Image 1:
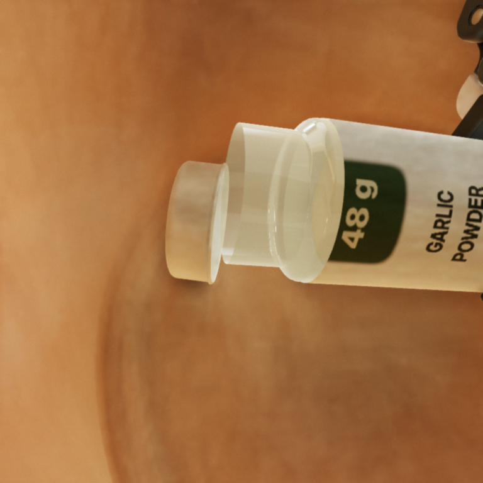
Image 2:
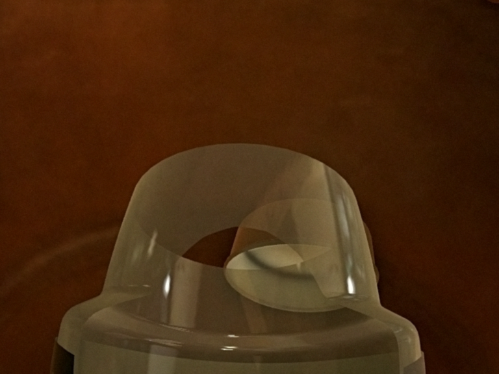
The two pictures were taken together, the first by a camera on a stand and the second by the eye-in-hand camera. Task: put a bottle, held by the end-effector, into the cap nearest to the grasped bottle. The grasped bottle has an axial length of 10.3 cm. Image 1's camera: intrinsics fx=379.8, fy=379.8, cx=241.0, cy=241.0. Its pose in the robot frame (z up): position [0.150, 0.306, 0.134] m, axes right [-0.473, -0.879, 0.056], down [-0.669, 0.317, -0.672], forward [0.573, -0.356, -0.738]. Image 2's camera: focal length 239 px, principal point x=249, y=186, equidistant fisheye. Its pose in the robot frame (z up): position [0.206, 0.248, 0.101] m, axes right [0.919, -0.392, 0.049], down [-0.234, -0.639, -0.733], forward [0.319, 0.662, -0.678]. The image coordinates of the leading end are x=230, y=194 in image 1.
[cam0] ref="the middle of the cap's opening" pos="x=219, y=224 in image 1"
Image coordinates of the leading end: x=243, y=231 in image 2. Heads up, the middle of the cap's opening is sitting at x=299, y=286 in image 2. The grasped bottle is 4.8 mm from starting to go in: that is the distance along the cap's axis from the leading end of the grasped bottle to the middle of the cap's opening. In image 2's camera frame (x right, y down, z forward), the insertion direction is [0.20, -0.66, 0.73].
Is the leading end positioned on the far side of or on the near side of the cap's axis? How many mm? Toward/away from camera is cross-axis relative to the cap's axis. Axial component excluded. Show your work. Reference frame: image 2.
Image 2: leading end at x=243, y=231, cap at x=299, y=286
Image 1: leading end at x=230, y=194, cap at x=219, y=224
Let g be the gap along the axis, d the offset away from image 2's camera, and s the offset to the right in image 2
s ≈ -12.7 mm
In image 2 it looks -7.8 mm out along the axis: 0.9 g + 0.43 d + 0.05 s = -7.8
In image 1 it looks -7.9 mm across the axis (down is positive): 0.65 d - 0.76 s = -7.9
Solving: g = 4.9 mm, d = -27.0 mm
So: near side, 27.0 mm

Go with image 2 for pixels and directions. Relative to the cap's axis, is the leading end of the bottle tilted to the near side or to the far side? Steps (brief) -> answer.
Leading end at x=243, y=231
10 mm back along its center line: x=241, y=292
If it were straight, that would be at x=227, y=287
The difference has a component of 4.2 px to the far side
At about 2.87 px/mm, that's 4.2 / 2.87 = 1.5 mm
Its back end leans asin(1.5 / 10) = 9° that way, so its leading end points to the near side
So: near side

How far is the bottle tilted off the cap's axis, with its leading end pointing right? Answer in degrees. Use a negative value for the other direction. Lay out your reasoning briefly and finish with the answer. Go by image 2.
Leading end at x=243, y=231
10 mm back along its center line: x=241, y=292
If it were straight, that would be at x=227, y=287
The difference has a component of 12.8 px right
At about 7.17 px/mm, that's 12.8 / 7.17 = 1.8 mm
Its back end leans asin(1.8 / 10) = 10° that way, so its leading end points left
So: -10

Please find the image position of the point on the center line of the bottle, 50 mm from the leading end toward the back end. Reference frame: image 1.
x=404, y=211

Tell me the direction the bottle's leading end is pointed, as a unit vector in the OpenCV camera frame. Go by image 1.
[-0.98, -0.07, -0.19]

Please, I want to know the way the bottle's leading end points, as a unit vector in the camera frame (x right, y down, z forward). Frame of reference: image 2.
[0.02, -0.77, 0.64]

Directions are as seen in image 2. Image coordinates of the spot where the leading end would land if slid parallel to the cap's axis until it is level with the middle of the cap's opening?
x=249, y=209

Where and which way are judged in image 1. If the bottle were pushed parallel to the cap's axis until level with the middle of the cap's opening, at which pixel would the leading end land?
x=212, y=192

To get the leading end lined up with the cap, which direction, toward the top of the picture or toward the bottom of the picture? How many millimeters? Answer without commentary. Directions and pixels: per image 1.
down, 9.0 mm
